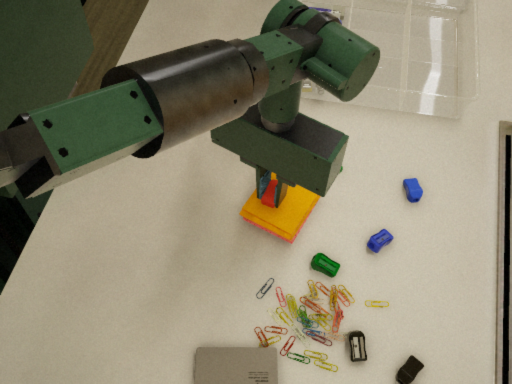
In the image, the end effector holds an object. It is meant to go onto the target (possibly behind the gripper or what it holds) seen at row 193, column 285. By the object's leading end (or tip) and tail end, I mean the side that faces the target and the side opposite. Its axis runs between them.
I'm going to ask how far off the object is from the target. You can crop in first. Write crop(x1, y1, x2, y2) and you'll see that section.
crop(160, 120, 350, 310)
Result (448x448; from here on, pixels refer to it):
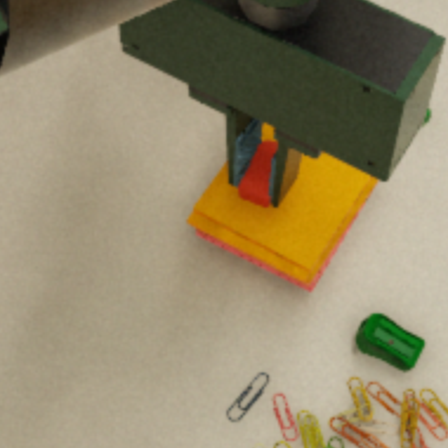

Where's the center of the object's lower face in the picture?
(265,178)

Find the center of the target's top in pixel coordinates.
(295,172)

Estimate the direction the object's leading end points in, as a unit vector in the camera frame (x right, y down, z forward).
[0.04, 0.48, 0.88]

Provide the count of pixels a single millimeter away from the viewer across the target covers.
1.5

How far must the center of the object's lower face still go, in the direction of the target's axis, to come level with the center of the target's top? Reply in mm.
Can't tell exactly at this size: roughly 0 to 34 mm. A closer look would help.

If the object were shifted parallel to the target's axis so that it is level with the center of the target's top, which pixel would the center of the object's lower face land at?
(265,181)

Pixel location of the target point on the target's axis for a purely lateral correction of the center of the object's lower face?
(296,169)

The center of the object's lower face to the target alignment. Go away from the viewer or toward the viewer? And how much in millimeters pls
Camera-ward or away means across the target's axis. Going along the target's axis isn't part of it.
Away, 7 mm

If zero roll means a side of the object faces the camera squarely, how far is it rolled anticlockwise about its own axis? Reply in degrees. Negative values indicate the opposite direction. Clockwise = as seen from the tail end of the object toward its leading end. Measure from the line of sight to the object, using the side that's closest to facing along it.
-25.8

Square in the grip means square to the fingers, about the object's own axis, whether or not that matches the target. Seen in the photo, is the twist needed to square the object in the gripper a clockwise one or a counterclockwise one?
It's a clockwise twist.
